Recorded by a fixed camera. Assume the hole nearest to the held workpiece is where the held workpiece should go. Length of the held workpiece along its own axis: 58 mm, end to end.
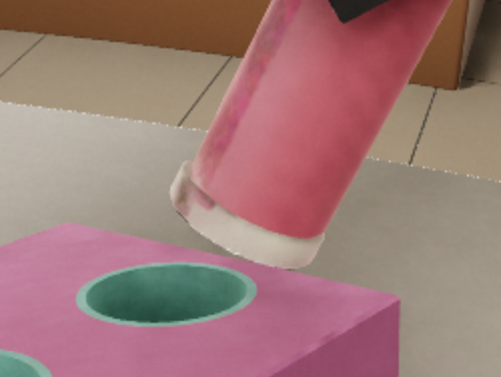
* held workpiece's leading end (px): (240,225)
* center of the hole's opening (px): (166,291)
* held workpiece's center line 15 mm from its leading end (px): (290,128)
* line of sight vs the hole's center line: 70°
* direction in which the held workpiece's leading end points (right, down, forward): [-0.45, 0.80, 0.39]
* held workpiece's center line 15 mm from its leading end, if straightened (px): (236,115)
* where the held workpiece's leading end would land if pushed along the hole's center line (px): (243,299)
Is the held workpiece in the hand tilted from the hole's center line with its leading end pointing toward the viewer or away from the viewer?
away
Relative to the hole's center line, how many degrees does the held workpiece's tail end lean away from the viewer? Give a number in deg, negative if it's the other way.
-7
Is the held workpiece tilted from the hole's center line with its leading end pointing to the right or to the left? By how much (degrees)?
27° left
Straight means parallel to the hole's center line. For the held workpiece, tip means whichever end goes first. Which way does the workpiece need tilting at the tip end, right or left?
Right
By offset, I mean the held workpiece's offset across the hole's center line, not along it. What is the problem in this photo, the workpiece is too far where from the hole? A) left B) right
B
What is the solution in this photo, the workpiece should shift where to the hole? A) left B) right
A
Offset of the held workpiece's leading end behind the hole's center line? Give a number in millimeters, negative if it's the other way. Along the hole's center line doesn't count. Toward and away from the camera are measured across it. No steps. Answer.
-4.7
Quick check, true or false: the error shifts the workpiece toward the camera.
True
